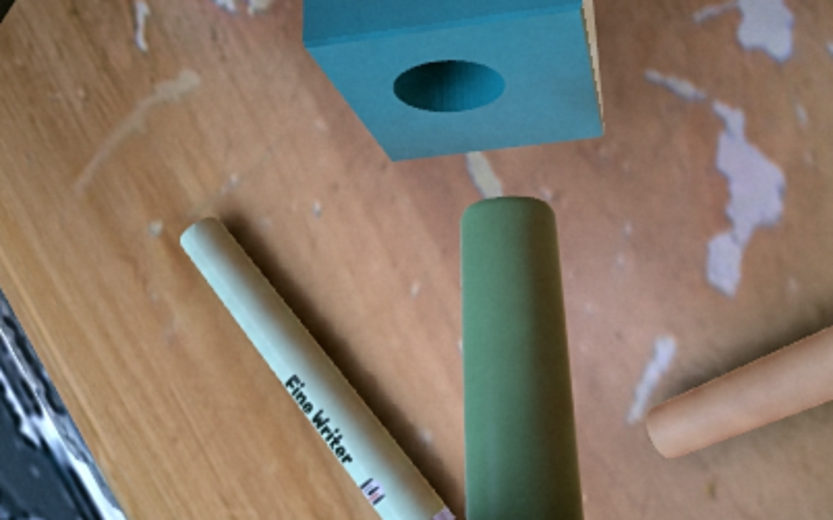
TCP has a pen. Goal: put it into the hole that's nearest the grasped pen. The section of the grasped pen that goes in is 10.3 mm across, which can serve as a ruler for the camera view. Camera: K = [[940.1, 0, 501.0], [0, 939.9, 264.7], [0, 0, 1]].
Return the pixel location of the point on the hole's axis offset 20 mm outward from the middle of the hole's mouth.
[456, 273]

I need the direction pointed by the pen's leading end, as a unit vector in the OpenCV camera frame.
[-0.05, -0.95, 0.30]

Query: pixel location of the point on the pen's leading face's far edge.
[507, 225]

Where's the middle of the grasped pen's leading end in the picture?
[507, 209]

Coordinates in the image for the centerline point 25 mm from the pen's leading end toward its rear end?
[522, 471]

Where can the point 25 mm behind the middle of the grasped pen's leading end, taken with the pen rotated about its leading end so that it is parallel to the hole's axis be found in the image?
[522, 472]

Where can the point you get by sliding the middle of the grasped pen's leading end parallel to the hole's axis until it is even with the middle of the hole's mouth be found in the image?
[499, 75]

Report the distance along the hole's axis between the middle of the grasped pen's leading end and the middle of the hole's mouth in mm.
14.4 mm

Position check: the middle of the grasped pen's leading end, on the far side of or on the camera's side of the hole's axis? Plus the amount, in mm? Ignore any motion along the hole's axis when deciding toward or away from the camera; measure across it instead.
Camera's side, 2.1 mm

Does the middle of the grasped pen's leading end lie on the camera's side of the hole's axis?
Yes

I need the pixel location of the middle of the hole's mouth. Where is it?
[449, 87]

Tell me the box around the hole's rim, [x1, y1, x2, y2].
[393, 60, 505, 112]
